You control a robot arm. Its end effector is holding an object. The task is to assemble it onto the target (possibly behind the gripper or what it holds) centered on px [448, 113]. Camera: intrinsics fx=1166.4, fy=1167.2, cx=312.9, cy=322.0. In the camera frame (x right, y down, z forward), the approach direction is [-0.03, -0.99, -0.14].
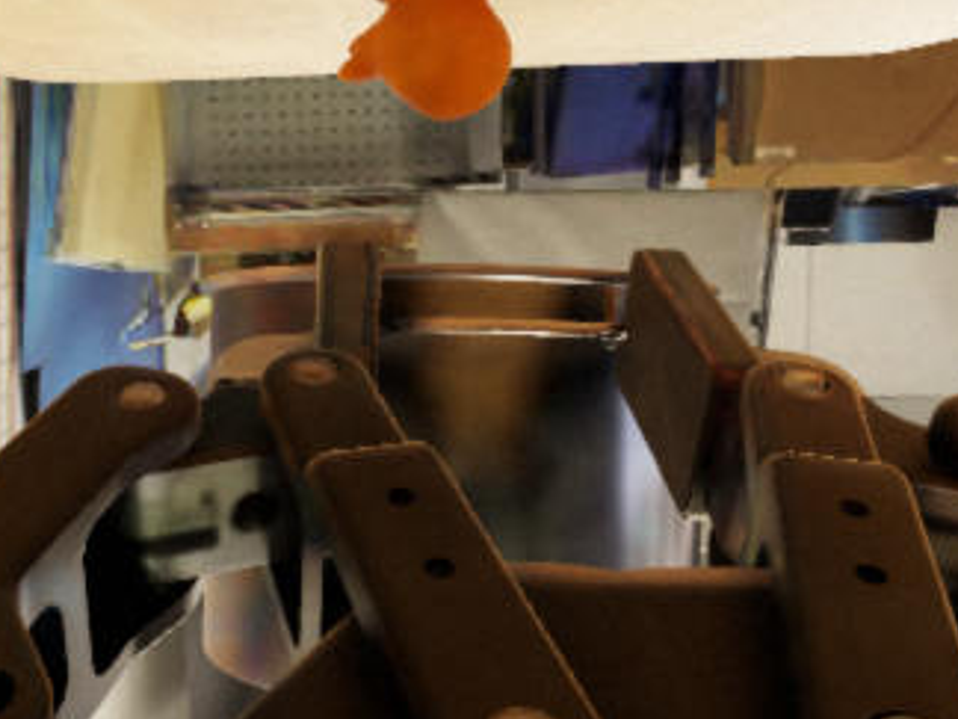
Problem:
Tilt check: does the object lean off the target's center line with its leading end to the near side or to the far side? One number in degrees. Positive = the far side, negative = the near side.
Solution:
+11

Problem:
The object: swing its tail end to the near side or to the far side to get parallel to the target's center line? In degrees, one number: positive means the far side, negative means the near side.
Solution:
+11

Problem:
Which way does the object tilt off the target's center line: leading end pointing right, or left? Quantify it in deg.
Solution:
right, 2 degrees

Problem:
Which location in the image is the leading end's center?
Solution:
(452, 287)

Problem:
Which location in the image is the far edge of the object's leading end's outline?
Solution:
(451, 305)

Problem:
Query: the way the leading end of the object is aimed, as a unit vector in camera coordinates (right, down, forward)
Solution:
[0.02, -1.00, 0.05]

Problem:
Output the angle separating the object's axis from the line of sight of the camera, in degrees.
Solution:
85 degrees

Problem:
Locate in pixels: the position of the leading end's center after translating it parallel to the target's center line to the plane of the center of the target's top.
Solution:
(449, 113)

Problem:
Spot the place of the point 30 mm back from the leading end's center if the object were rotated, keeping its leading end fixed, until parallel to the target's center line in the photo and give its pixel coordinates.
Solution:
(454, 442)
